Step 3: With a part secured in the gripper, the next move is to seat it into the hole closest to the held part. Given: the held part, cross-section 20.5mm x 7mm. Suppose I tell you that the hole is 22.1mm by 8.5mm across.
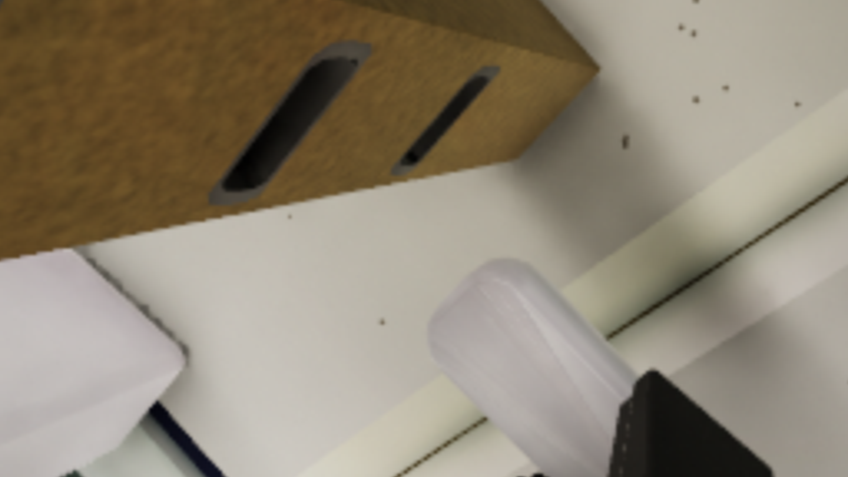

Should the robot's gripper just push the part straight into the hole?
Not yet. Turn the part 5 deg clockwise, as seen from its back end. Move the part 1.0 mm left and 11.8 mm closer to the camera. Then slide it straight in.
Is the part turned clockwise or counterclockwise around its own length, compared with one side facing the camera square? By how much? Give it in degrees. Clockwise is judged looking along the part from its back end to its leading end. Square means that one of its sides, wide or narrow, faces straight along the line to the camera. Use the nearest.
Counterclockwise, 32 deg
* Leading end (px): (455, 287)
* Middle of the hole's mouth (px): (287, 127)
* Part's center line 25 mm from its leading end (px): (579, 415)
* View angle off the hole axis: 67 deg
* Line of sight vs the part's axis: 84 deg
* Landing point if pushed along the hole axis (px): (320, 149)
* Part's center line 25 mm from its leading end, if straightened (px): (579, 414)
